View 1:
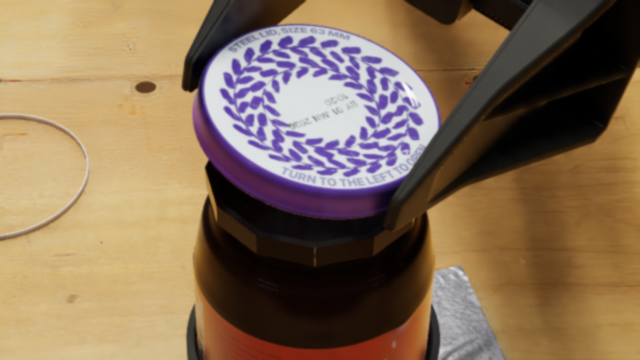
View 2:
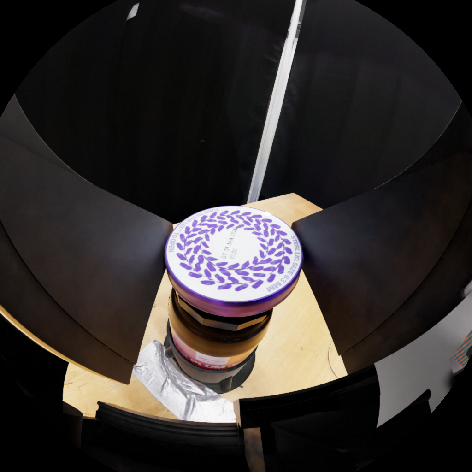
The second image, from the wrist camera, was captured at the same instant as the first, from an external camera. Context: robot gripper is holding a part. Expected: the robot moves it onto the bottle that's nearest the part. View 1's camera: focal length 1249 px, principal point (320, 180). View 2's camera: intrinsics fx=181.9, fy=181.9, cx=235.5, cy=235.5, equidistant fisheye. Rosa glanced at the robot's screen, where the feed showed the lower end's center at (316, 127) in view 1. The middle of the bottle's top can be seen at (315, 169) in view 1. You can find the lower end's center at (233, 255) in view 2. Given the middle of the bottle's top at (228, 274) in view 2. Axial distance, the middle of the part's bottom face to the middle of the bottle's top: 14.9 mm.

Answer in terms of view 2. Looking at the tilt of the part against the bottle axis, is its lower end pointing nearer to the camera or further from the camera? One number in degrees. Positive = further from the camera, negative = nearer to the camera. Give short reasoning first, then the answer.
If it were straight, the part would be seen about 49° from end-on
It's seen about 44° from end-on
Its upper end leans 49 - 44 = 5° nearer to the camera, so its lower end points further from the camera
Answer: 5
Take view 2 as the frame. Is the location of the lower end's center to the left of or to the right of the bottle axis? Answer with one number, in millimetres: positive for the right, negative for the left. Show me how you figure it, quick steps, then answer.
Lower end at (233, 255), bottle at (228, 274)
Gap along the axis ≈ 14.9 mm
Pushed straight on, it lands at (228, 274)
Its miss has a component of 0.2 px to the right
Scale that way ≈ 1.83 px/mm
Offset = 0.2 / 1.83 = 0.1 mm
Answer: 0.1
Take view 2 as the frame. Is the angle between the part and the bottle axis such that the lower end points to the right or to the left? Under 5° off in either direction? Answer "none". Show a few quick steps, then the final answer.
Lower end at (233, 255)
10 mm back along its center line: (234, 239)
If it were straight, that would be at (237, 239)
The difference has a component of 3.3 px to the left
At about 2.18 px/mm, that's 3.3 / 2.18 = 1.5 mm
Its upper end leans asin(1.5 / 10) = 9° that way, so its lower end points to the right
Answer: right
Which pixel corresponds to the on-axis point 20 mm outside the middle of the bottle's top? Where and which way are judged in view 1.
(317, 112)
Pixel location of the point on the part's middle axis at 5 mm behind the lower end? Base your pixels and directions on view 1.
(320, 113)
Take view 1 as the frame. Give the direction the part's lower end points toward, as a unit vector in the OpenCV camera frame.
[-0.19, 0.69, 0.70]
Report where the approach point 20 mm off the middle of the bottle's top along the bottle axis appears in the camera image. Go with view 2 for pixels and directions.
(235, 247)
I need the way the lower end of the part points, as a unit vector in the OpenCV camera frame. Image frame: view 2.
[-0.03, 0.77, 0.64]
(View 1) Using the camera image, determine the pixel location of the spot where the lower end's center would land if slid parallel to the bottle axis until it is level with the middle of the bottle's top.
(315, 168)
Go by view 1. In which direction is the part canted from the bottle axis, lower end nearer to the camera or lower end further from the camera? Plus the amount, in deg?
further, 3°
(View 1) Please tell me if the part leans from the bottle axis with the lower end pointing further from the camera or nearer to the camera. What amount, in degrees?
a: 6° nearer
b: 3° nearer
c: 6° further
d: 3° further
d
